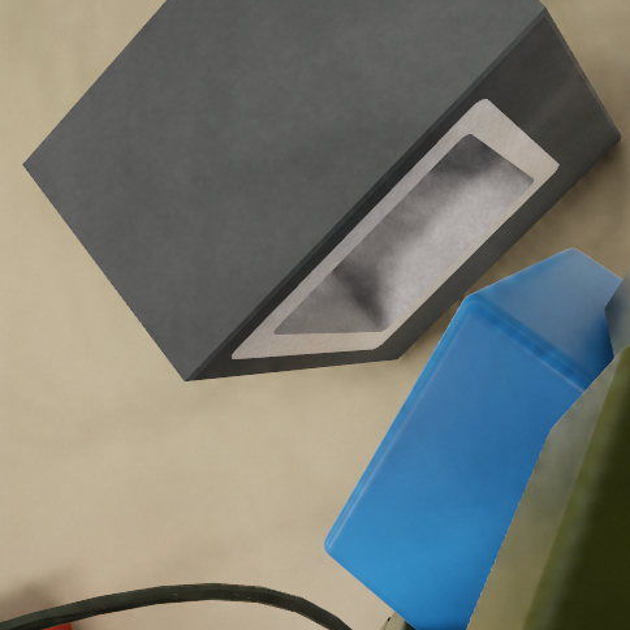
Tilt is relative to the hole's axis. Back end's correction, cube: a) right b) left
b
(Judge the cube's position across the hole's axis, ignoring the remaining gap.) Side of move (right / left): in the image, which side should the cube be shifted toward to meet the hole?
Right
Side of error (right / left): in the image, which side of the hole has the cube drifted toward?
Left
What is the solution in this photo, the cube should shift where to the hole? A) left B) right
B
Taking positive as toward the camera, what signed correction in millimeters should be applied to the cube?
-20.7 mm
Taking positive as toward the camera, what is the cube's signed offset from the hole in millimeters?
+20.7 mm
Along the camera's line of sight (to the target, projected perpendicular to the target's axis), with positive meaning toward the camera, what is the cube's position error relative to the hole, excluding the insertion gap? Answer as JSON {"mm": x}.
{"mm": 20.7}
